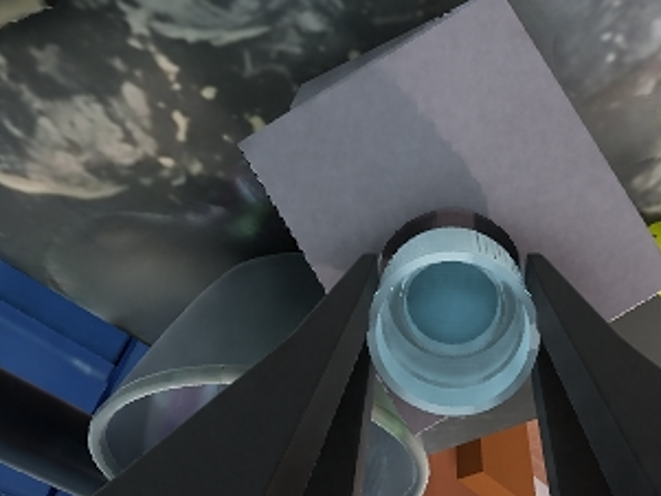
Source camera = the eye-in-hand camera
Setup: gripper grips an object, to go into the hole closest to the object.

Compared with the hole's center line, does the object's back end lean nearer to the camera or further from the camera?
Further
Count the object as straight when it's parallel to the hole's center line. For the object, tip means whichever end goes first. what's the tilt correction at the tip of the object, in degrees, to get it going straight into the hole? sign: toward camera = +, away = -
-6°
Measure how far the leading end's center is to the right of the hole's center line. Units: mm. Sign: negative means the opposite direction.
0.3
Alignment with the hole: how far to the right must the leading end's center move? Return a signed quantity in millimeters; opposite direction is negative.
-0.3
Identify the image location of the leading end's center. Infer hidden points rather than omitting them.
[451, 294]
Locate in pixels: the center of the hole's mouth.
[450, 284]
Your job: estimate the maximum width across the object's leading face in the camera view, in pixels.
141
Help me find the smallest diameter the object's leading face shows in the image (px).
134
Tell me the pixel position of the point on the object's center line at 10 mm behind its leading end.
[452, 318]
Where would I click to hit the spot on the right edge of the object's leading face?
[523, 292]
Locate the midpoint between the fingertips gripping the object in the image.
[451, 276]
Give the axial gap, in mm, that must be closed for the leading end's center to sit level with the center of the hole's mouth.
5.4 mm
